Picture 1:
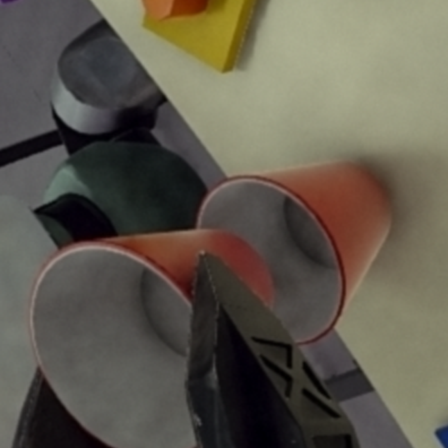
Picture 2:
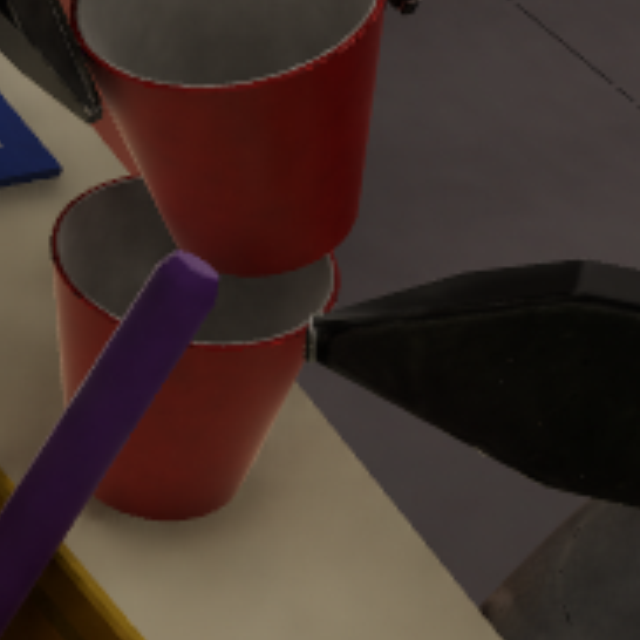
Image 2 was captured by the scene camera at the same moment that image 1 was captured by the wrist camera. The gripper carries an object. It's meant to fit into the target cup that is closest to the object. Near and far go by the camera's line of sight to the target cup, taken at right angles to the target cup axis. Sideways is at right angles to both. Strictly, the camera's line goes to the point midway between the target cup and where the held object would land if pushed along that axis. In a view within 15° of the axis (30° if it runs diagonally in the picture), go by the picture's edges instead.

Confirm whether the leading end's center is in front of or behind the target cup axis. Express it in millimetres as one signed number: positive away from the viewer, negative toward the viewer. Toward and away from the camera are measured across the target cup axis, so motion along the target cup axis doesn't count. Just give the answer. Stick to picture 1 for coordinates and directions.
11

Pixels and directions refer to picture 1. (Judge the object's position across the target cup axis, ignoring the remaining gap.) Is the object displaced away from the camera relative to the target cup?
Yes

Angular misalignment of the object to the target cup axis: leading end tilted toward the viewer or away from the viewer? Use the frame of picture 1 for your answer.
away

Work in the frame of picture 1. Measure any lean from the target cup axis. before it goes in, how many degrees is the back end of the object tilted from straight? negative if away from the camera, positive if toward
+18°

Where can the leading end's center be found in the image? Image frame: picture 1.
[218, 287]

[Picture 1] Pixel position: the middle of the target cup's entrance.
[263, 265]

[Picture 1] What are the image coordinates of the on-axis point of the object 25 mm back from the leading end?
[173, 318]

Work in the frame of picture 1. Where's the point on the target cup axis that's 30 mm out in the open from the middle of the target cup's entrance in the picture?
[192, 313]

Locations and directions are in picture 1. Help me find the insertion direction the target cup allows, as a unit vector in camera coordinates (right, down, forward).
[0.67, -0.43, 0.60]

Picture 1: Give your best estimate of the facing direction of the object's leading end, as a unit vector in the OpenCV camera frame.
[0.47, -0.31, 0.83]

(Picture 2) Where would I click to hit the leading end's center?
[263, 210]

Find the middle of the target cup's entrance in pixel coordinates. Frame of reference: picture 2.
[196, 255]

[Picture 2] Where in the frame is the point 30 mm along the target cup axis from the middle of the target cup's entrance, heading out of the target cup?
[223, 118]

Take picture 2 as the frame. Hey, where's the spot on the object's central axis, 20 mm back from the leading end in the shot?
[249, 127]

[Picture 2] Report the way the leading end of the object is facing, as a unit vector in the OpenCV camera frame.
[0.13, 0.77, 0.63]

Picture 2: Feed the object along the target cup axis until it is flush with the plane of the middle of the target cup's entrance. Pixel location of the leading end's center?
[254, 253]

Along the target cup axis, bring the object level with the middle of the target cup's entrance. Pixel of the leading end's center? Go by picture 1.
[238, 273]

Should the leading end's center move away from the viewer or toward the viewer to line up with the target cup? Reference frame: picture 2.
toward

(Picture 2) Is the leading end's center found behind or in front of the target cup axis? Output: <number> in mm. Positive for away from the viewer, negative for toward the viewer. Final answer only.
4

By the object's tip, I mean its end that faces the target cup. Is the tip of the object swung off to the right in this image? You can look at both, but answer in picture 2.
Yes.

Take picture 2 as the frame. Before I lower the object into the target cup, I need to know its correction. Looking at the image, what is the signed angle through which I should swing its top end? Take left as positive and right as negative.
-16°
